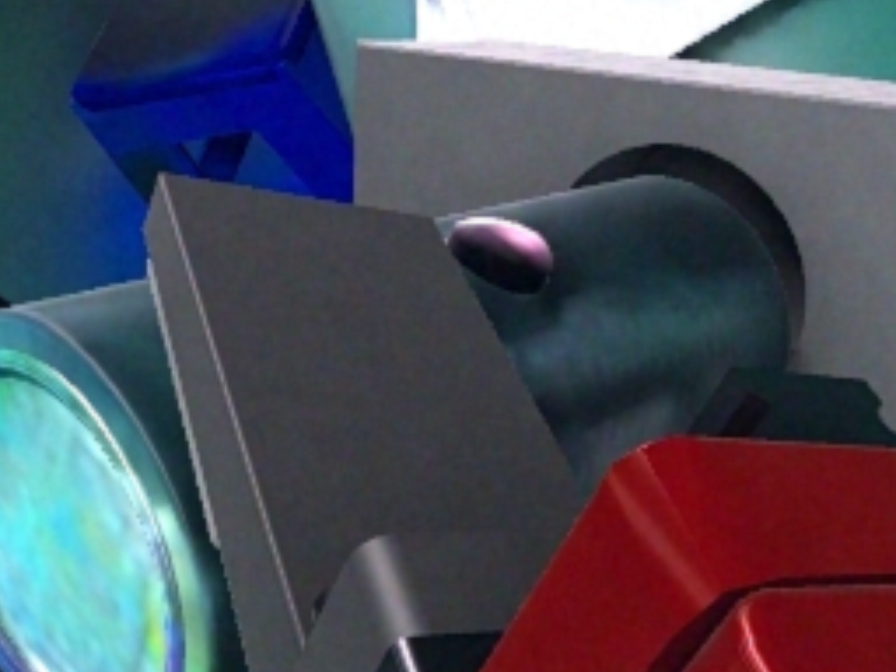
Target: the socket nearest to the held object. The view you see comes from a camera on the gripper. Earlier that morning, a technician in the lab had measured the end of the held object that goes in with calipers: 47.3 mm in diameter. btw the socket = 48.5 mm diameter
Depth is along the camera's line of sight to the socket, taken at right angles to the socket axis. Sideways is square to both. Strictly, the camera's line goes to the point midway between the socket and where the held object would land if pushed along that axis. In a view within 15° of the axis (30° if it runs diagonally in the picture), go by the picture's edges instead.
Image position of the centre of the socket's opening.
[665, 290]

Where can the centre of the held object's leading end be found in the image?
[665, 318]

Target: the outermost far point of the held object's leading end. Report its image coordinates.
[567, 367]

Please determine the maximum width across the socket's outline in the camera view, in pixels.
289 px

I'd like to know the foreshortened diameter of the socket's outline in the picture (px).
260 px

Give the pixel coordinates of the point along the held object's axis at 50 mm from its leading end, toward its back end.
[465, 396]

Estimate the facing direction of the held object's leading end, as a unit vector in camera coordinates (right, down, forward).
[0.59, -0.26, 0.76]

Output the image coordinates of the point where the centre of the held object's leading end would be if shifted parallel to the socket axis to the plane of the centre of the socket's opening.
[673, 314]

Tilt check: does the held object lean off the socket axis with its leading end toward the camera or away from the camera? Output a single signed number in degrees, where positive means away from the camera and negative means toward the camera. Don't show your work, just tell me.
-8
